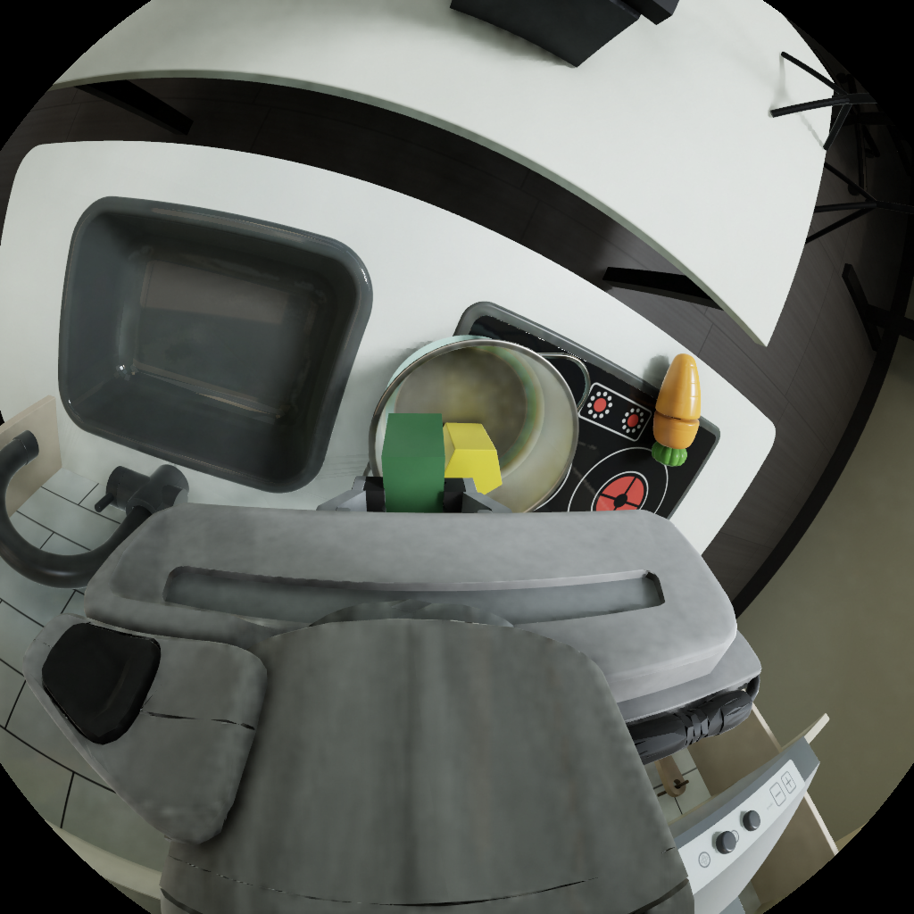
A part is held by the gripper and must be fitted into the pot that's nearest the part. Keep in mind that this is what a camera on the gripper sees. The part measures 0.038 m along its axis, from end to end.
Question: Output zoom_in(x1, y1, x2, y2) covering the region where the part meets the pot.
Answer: zoom_in(110, 170, 590, 650)
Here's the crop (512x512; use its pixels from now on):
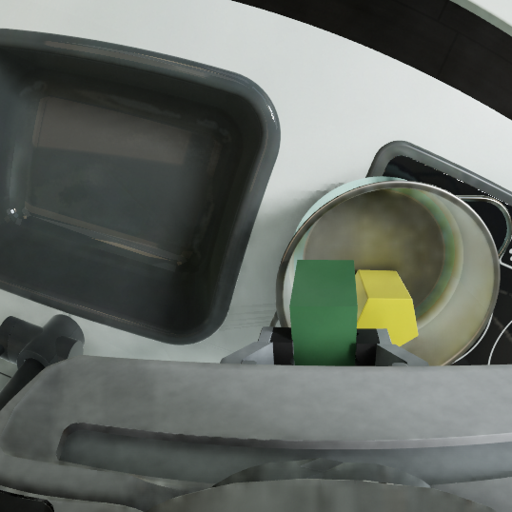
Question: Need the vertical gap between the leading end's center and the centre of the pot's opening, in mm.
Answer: 4.9 mm
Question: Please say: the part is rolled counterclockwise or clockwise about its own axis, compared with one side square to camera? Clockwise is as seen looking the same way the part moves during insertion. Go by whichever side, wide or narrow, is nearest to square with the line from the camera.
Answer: Counterclockwise
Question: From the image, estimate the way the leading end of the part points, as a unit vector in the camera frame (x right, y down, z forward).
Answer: [-0.07, -0.57, 0.82]
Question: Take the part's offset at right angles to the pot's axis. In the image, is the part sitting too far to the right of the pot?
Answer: No
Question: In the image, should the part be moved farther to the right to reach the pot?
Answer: Yes
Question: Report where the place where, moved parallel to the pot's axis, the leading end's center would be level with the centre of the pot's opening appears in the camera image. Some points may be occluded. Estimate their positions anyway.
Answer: (324, 289)
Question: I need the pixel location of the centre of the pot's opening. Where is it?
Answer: (393, 297)
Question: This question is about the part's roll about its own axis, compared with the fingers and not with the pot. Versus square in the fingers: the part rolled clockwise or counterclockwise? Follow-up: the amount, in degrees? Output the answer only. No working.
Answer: Counterclockwise, 1°
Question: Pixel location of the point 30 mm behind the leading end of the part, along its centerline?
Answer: (324, 332)
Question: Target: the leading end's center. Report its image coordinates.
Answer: (325, 293)
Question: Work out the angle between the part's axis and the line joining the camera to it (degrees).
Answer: 33°
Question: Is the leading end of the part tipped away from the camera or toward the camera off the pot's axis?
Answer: Toward
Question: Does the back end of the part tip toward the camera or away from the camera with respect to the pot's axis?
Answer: Away
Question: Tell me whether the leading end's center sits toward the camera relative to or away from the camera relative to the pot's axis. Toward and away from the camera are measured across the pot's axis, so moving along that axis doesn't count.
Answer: Toward
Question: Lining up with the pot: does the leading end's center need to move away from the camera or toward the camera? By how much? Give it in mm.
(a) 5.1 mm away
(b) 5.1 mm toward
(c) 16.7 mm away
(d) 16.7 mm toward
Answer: c
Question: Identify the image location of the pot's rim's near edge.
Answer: (363, 192)
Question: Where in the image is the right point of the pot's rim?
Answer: (494, 264)
